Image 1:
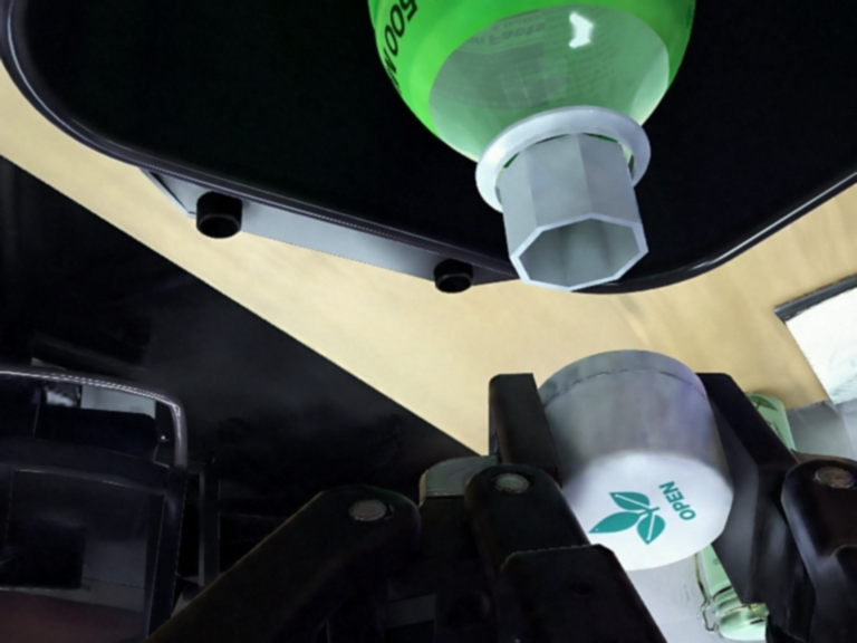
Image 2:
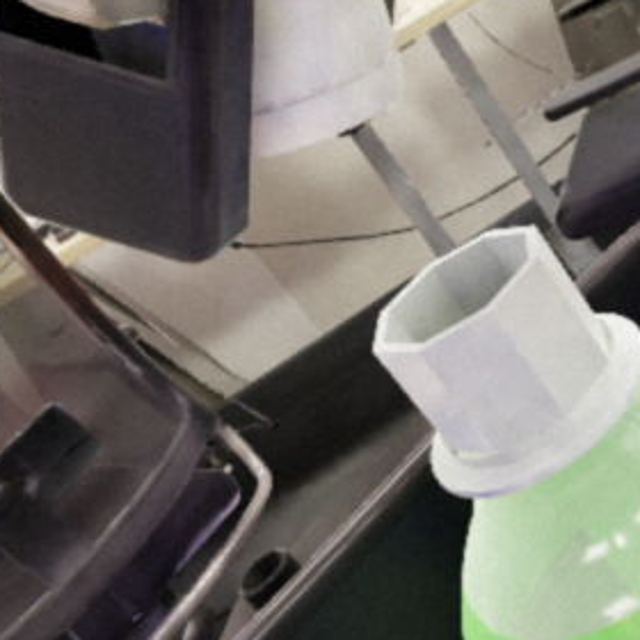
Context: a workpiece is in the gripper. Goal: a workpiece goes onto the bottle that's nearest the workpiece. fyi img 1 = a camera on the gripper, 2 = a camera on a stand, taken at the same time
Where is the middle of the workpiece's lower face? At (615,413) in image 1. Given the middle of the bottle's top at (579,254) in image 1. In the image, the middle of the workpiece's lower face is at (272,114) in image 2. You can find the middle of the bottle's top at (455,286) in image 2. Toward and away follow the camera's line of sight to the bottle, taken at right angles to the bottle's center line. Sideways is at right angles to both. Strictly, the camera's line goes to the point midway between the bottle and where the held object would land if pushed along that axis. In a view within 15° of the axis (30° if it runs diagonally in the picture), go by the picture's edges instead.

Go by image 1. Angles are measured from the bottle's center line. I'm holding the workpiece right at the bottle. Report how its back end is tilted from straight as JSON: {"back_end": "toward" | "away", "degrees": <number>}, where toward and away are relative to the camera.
{"back_end": "toward", "degrees": 19}
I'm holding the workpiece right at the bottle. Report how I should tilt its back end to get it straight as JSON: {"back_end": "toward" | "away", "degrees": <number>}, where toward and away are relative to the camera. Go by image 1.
{"back_end": "away", "degrees": 19}
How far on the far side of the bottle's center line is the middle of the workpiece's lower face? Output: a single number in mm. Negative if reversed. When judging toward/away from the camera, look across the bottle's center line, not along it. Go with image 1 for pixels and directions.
5.0
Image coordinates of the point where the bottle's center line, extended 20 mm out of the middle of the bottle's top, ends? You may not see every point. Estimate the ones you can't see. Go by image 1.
(598,355)
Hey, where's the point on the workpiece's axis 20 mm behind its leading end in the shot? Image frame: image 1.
(635,512)
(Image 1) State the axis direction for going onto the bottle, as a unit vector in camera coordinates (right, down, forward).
[-0.08, -0.87, 0.49]
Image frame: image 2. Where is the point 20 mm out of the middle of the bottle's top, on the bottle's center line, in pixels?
(358,153)
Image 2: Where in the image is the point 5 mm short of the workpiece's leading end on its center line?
(257,70)
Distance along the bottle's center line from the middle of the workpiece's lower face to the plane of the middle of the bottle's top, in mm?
28.5 mm
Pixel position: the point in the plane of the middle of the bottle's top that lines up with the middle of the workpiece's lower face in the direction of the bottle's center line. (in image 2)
(420,307)
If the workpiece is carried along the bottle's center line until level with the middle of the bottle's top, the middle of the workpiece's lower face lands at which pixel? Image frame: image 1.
(586,268)
